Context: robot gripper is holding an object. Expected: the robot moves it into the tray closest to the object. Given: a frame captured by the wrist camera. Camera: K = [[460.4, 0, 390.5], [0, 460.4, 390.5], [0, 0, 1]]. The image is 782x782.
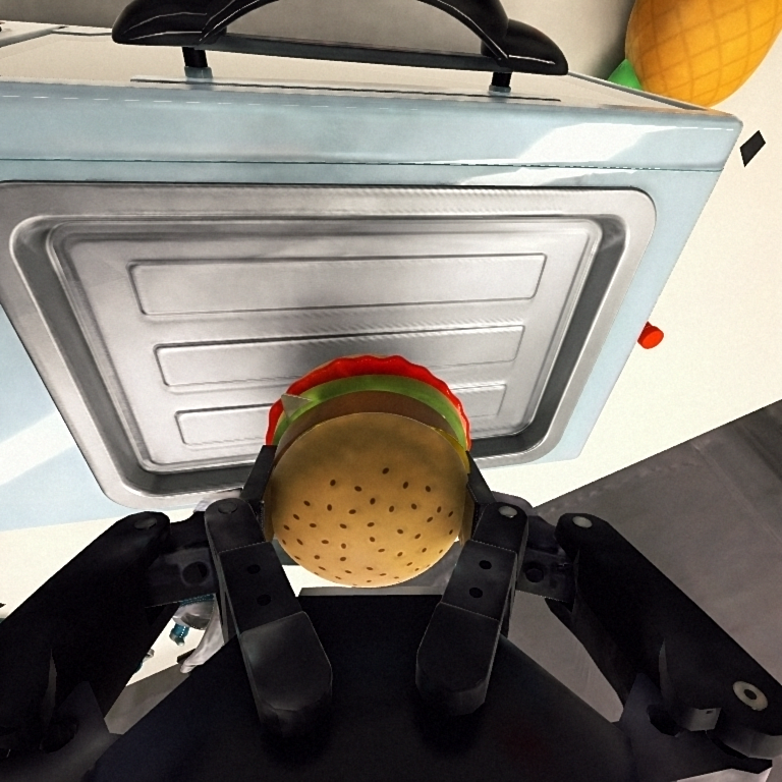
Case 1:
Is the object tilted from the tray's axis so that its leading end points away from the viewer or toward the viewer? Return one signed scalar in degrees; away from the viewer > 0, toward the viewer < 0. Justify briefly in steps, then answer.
Leading end at [366, 425]
50 mm back along its center line: [366, 516]
If it were straight, that would be at [390, 531]
The difference has a component of 16.4 px toward the viewer
At about 1.66 px/mm, that's 16.4 / 1.66 = 9.9 mm
Its back end leans asin(9.9 / 50) = 11° that way, so its leading end points away from the viewer
Answer: +11

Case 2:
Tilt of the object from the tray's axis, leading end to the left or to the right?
Right

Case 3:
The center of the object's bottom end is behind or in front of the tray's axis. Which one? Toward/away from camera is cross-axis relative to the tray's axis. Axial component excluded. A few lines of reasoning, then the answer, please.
Leading end at [366, 425], tray at [357, 371]
Gap along the axis ≈ 18.6 mm
Pushed straight in, it lands at [359, 395]
Its miss has a component of 24.1 px away from the viewer
Scale that way ≈ 1.74 px/mm
Offset = 24.1 / 1.74 = 13.9 mm
Answer: Behind

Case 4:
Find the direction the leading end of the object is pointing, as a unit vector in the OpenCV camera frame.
[-0.05, -0.52, 0.85]

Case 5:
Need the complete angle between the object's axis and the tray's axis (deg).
14
